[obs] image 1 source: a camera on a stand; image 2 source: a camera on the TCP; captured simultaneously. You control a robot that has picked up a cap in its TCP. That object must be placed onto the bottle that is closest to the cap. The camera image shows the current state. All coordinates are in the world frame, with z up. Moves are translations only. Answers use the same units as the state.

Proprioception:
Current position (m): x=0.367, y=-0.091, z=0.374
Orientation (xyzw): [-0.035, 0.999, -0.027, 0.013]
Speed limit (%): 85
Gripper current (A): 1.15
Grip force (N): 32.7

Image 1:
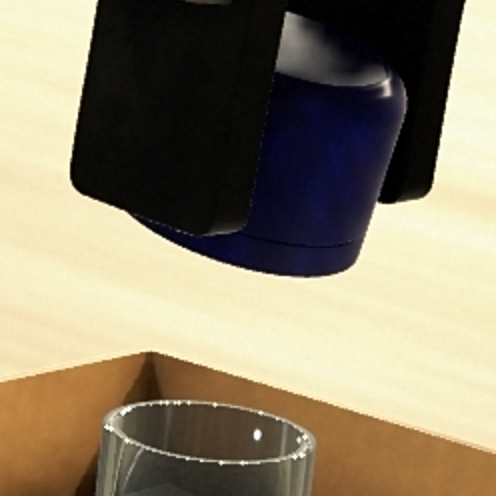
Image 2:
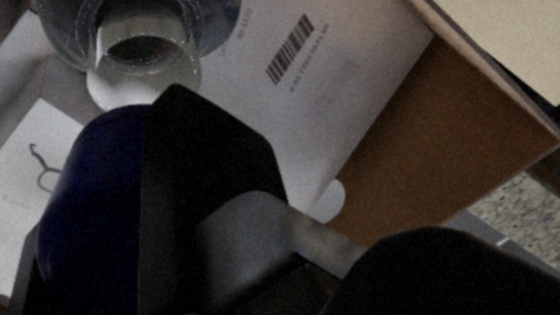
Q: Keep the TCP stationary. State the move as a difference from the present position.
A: x=0.000, y=0.000, z=0.000
